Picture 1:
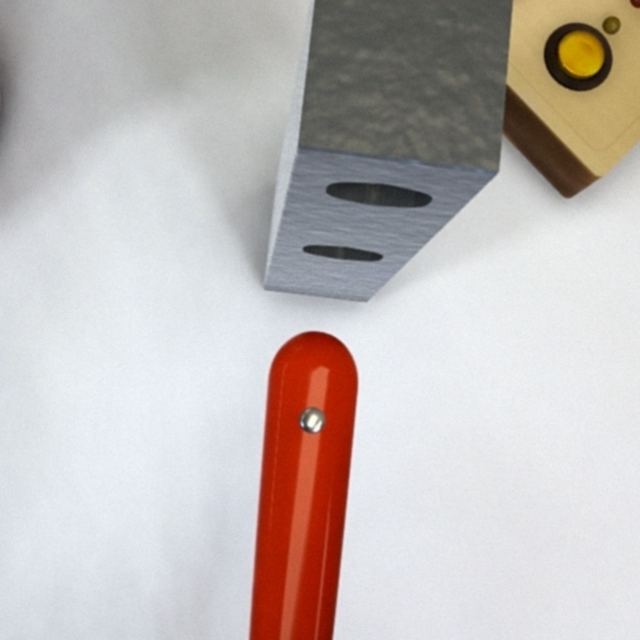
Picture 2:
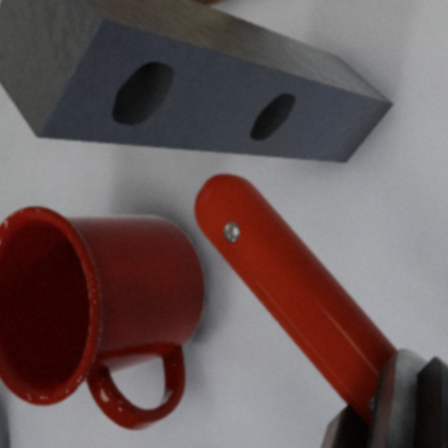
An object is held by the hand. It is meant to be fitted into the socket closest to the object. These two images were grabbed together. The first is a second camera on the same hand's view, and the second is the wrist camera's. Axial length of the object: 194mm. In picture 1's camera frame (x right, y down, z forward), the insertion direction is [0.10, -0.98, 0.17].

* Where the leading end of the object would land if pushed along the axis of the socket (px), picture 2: [154, 122]
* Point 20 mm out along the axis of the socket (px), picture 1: [368, 298]
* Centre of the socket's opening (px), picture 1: [378, 195]
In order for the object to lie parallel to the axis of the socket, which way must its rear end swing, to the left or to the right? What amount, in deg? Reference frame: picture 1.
Left, 1°
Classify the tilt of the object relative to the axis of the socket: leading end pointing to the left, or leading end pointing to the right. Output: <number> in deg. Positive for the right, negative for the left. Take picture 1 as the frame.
-1
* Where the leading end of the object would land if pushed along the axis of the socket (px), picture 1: [331, 201]
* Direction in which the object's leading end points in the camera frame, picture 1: [0.08, -0.98, 0.17]
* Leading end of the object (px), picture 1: [317, 331]
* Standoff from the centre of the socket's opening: 26.2 mm
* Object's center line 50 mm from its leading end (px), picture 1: [293, 596]
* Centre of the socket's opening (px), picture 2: [143, 94]
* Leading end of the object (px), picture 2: [207, 184]
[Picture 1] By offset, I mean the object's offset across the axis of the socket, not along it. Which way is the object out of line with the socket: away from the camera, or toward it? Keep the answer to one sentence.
It is out of line away from the camera.
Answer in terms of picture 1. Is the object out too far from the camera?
Yes
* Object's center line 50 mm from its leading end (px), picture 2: [335, 332]
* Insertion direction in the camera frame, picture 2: [-0.59, -0.66, 0.46]
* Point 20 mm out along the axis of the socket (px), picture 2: [184, 143]
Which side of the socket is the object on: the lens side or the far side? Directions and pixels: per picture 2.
the far side
